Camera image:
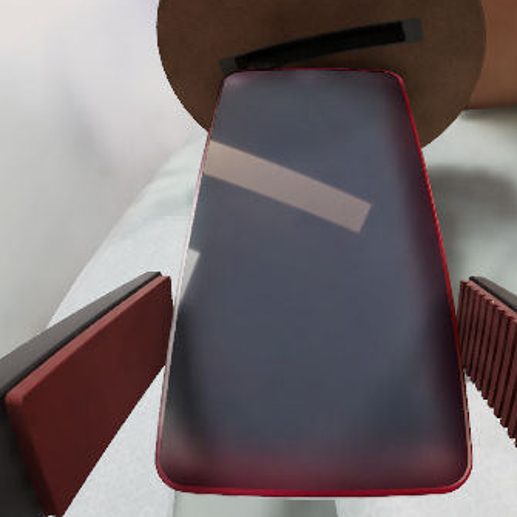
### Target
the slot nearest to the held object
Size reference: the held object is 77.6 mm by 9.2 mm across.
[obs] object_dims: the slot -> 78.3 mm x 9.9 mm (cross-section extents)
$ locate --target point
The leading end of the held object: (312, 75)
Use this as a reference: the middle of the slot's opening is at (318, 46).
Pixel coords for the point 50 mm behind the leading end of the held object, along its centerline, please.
(313, 143)

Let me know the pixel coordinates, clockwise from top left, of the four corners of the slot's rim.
(233, 57), (402, 21), (406, 41), (240, 75)

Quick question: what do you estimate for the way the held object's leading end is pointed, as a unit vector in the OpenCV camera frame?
[0.02, -0.92, 0.39]

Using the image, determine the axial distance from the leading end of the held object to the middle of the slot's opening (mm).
10.4 mm

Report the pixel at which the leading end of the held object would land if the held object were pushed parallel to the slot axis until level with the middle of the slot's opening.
(313, 67)

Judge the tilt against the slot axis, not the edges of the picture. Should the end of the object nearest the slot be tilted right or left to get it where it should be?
right

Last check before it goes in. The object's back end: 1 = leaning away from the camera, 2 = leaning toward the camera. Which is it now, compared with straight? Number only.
1

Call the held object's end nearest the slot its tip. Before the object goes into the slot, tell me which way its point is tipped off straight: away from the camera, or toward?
Toward

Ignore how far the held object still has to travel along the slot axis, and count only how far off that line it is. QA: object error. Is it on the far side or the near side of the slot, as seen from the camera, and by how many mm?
Far side, 11.2 mm

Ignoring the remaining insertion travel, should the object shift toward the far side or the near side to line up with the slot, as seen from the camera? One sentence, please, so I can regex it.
It should shift toward the near side.

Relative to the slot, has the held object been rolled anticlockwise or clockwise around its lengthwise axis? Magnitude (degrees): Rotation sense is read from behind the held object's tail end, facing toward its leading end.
clockwise, 16°

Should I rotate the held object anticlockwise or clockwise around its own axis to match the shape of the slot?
anticlockwise
